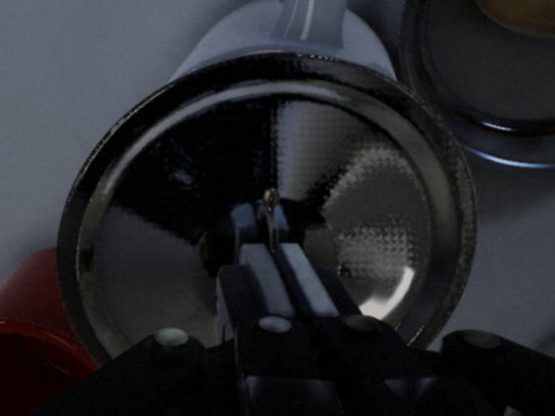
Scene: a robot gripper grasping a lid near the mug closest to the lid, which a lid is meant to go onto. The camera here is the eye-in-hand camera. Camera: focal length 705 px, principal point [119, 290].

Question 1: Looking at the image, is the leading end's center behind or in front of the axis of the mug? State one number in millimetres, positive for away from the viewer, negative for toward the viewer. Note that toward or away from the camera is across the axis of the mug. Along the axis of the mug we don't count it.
3.7
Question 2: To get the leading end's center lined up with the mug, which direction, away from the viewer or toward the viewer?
toward
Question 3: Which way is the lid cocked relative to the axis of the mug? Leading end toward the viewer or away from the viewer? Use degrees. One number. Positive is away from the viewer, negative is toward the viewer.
1
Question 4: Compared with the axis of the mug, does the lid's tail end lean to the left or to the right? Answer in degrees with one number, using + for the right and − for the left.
14
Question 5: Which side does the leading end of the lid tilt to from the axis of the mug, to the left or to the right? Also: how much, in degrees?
left, 14 degrees
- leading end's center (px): [262, 259]
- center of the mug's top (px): [265, 199]
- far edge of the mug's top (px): [242, 323]
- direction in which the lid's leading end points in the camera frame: [0.01, -0.50, 0.87]
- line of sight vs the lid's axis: 29 degrees
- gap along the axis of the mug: 28.5 mm
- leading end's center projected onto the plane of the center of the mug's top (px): [270, 213]
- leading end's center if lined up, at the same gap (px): [256, 244]
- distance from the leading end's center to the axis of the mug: 4.3 mm
